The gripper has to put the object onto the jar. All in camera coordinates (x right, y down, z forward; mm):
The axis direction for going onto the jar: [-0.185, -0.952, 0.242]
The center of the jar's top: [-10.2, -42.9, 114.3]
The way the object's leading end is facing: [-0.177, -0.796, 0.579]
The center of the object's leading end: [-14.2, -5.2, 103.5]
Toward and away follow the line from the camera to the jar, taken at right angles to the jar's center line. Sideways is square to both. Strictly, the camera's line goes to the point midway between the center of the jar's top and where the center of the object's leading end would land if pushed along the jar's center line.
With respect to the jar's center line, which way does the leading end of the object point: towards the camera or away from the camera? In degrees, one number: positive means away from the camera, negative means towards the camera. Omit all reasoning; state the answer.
21.4

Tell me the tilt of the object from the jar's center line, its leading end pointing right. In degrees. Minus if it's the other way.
0.3

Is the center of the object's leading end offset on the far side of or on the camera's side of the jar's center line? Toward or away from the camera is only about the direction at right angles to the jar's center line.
Camera's side

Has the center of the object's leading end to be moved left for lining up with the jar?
No
